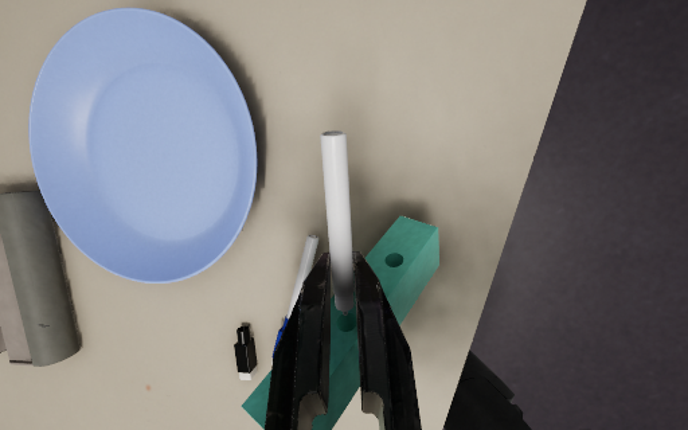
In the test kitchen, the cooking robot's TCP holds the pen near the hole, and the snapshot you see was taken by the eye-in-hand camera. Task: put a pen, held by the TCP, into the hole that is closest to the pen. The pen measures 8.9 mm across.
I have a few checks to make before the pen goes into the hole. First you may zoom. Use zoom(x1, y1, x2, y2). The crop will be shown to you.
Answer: zoom(270, 240, 410, 380)
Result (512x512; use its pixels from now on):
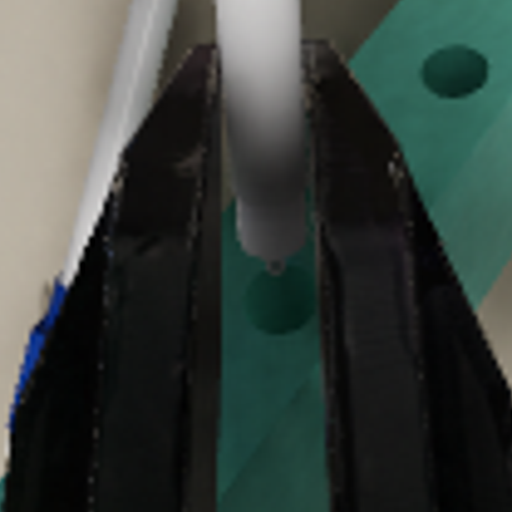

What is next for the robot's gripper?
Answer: Swing the pen's rear end 12 degrees left and 11 degrees towards the camera, pivoting on its leading end. Move the pen 2.4 mm away from the camera. Then guide it straight in.
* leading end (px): (275, 272)
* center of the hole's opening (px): (281, 298)
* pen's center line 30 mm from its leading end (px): (261, 60)
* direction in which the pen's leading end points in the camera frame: [0.05, 0.89, 0.45]
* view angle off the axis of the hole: 33 degrees
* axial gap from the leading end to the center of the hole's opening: 9.0 mm
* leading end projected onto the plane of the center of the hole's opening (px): (290, 313)
